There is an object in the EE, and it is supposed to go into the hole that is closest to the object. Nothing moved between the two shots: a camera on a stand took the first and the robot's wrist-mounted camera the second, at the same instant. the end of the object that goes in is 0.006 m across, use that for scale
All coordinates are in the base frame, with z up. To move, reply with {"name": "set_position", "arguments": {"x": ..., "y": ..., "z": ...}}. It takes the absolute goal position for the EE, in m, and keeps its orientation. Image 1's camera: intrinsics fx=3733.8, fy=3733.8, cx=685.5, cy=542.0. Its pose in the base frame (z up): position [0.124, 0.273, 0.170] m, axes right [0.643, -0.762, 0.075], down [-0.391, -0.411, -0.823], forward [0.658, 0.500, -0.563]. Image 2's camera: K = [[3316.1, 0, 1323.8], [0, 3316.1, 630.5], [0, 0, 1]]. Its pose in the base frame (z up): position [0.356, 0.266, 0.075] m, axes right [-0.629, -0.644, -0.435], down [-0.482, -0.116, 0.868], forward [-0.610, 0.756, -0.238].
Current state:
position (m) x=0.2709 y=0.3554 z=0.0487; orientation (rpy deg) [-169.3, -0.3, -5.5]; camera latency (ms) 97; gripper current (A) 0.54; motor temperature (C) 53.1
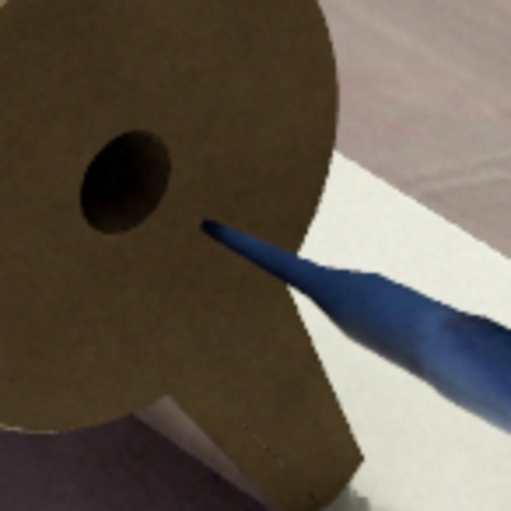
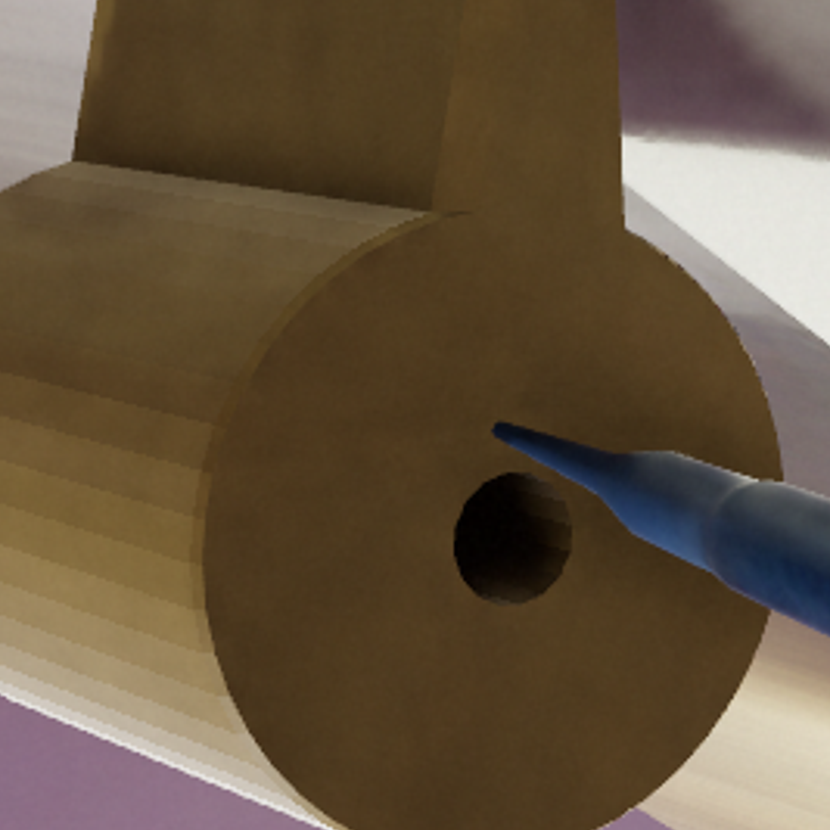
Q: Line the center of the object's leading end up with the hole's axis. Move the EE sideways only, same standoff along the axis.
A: {"name": "set_position", "arguments": {"x": 0.2657, "y": 0.3559, "z": 0.0530}}
